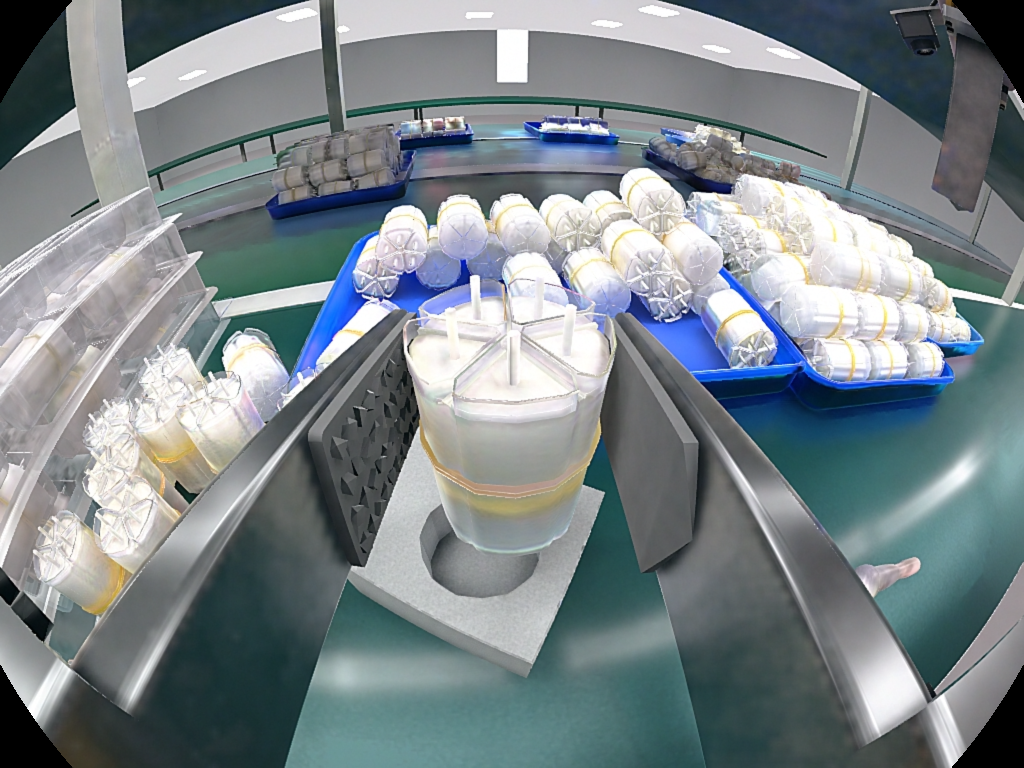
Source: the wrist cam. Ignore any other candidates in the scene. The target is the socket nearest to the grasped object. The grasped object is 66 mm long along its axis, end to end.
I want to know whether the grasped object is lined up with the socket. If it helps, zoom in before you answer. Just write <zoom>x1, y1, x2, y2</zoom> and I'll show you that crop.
<zoom>240, 248, 760, 768</zoom>
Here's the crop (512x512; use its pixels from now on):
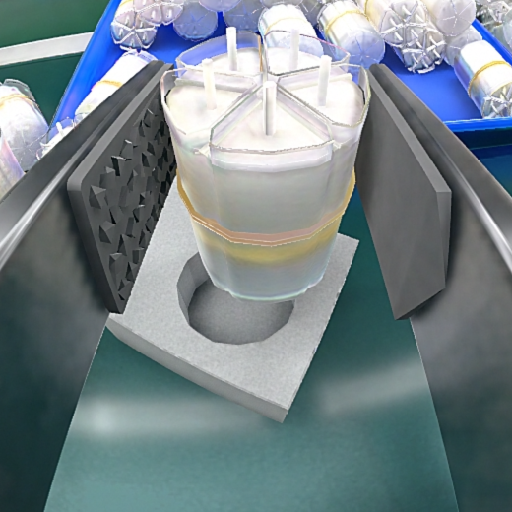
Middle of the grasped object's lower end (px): [265, 247]
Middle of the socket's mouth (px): [237, 287]
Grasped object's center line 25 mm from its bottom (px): [265, 194]
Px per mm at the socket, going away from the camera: 2.6
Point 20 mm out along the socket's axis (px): [233, 259]
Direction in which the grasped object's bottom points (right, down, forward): [0.00, 0.74, 0.67]
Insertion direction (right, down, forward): [-0.01, 0.74, 0.68]
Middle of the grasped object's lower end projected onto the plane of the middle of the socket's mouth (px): [265, 282]

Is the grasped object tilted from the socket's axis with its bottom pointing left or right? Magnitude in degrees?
0°

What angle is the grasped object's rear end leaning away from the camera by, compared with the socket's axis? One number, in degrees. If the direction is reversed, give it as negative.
1

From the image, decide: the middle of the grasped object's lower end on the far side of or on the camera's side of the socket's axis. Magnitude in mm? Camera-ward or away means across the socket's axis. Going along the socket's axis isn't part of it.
1.5 mm to the far side

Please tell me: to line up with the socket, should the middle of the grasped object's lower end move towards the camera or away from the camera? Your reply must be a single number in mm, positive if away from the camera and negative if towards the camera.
-1.5
